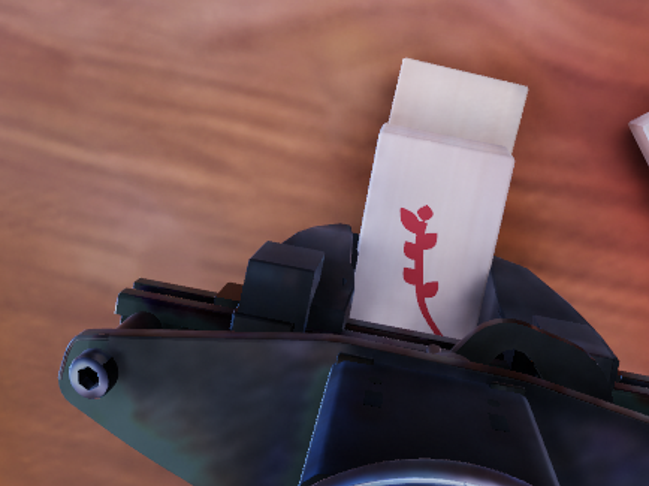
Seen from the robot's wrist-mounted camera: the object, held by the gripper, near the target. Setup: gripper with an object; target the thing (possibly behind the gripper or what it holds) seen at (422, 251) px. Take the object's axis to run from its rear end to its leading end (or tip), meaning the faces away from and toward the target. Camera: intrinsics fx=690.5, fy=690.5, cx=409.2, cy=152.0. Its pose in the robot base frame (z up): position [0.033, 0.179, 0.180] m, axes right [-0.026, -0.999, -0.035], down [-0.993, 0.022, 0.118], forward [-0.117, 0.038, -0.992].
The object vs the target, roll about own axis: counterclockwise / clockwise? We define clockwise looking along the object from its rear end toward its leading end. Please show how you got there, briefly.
Across its leading end, its midline runs from (359, 245) to (480, 268)
Matched to the target, that would run from (360, 243) to (479, 270)
So it's rolled about 2° counterclockwise
Answer: Counterclockwise
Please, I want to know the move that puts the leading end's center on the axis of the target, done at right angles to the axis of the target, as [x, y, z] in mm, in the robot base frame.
[0.1, -0.5, 0.0]
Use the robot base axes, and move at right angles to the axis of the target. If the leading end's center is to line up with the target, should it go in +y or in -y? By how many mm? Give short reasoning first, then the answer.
Move right ≈ 0.5 mm, along [-0.09, -1.00, 0.00]
Move away from the camera ≈ -0.2 mm, along [-1.00, 0.09, 0.00]
y: 0.5 × -1.0 + -0.2 × 0.09 = -0.5 mm
Answer: -y, 0.5 mm
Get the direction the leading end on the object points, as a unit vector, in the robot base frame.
[0.06, 0.02, -1.00]
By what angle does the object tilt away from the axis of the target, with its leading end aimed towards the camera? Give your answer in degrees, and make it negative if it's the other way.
+3
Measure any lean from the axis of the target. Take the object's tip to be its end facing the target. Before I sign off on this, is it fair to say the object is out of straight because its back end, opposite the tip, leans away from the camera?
Yes
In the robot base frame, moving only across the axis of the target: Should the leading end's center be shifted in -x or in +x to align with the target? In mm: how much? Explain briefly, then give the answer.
Move right ≈ 0.5 mm, along [-0.09, -1.00, 0.00]
Move away from the camera ≈ -0.2 mm, along [-1.00, 0.09, 0.00]
x: 0.5 × -0.09 + -0.2 × -1.0 = 0.2 mm
Answer: +x, 0.2 mm
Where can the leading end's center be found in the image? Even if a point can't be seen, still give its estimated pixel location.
(420, 256)
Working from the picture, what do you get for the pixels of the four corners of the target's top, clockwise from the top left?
(402, 55), (530, 85), (441, 435), (321, 407)
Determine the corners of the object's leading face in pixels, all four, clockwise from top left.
(383, 122), (507, 146), (454, 382), (337, 360)
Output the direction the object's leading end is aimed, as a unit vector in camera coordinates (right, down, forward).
[0.02, -0.18, 0.98]
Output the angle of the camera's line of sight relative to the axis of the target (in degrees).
15°
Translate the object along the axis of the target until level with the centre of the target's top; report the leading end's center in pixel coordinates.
(420, 252)
